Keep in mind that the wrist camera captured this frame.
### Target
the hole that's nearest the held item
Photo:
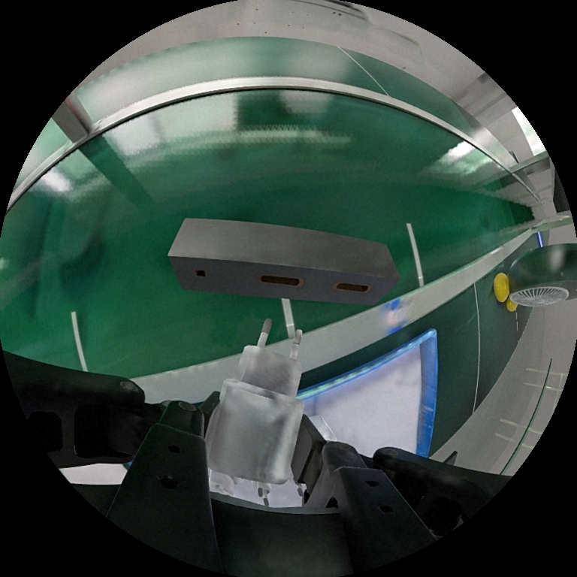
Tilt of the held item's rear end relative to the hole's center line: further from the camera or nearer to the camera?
Nearer
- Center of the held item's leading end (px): (284, 324)
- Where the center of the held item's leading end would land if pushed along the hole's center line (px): (284, 274)
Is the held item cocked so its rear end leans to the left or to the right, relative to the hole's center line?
Left
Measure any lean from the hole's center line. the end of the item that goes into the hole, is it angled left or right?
right
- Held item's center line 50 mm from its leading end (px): (259, 412)
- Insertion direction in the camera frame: [-0.02, -0.84, 0.54]
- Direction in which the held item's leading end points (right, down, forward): [0.24, -0.79, 0.56]
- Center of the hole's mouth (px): (280, 280)
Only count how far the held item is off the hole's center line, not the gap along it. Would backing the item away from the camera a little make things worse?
No
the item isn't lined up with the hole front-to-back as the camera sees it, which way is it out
forward, toward the camera
